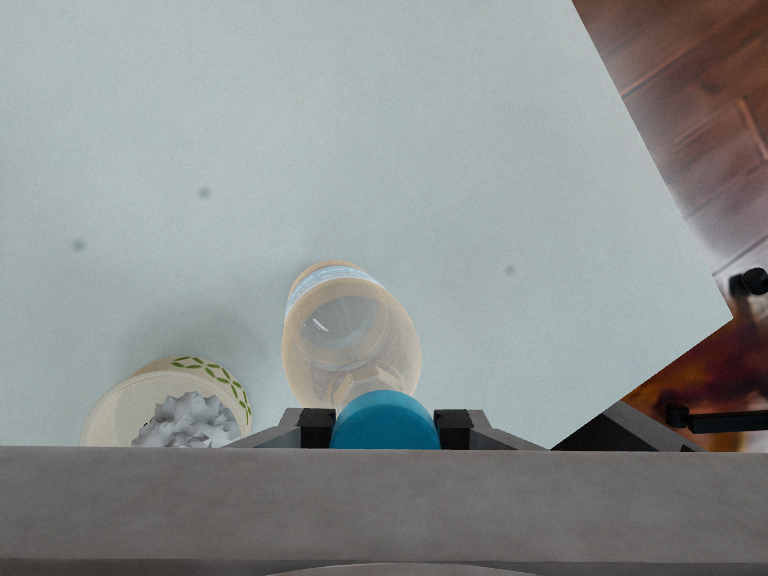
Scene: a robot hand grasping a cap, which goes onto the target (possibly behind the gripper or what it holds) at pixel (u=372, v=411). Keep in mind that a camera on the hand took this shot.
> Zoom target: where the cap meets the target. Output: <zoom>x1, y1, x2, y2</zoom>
<zoom>280, 330, 450, 500</zoom>
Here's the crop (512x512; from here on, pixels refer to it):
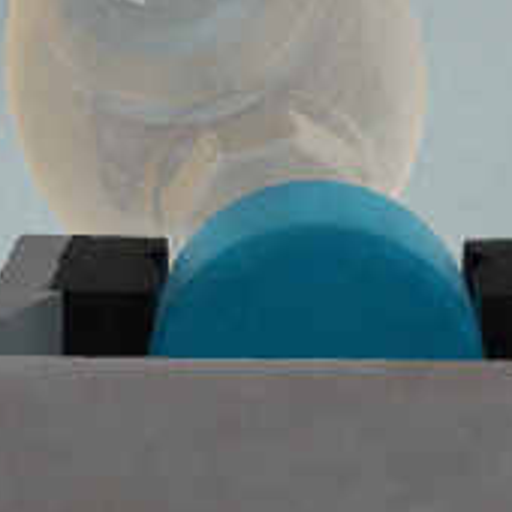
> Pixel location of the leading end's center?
[314, 327]
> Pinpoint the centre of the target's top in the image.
[279, 245]
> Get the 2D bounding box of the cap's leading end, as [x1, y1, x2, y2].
[157, 175, 471, 476]
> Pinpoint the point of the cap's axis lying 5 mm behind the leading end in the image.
[315, 348]
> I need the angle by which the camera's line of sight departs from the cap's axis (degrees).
23
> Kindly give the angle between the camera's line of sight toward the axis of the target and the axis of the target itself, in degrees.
22
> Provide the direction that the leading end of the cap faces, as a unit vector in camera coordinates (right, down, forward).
[-0.01, -0.12, 0.99]
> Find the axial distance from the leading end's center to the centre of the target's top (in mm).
22
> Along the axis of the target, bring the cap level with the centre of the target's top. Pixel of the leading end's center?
[283, 244]
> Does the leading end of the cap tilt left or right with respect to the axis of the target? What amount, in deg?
7 deg right
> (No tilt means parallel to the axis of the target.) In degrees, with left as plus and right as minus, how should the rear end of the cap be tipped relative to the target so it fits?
-7°
